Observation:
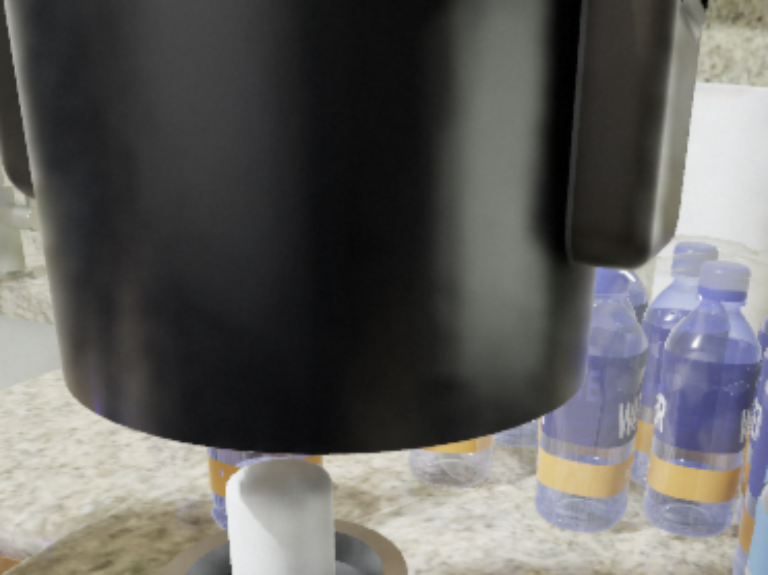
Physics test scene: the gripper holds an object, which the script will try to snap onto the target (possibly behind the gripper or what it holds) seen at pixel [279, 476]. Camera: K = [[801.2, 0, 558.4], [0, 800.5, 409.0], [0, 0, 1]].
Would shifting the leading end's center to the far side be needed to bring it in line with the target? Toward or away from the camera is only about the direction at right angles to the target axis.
Yes
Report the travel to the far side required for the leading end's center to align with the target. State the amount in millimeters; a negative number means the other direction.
5.9
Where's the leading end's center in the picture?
(345, 353)
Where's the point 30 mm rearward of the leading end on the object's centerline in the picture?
(339, 44)
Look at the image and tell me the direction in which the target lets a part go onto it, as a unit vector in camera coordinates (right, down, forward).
[-0.08, 0.93, 0.37]
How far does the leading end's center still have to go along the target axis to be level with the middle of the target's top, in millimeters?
17.0 mm
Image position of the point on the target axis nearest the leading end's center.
(272, 337)
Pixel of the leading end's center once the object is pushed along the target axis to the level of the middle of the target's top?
(348, 495)
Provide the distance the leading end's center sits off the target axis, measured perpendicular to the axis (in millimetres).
9.6 mm
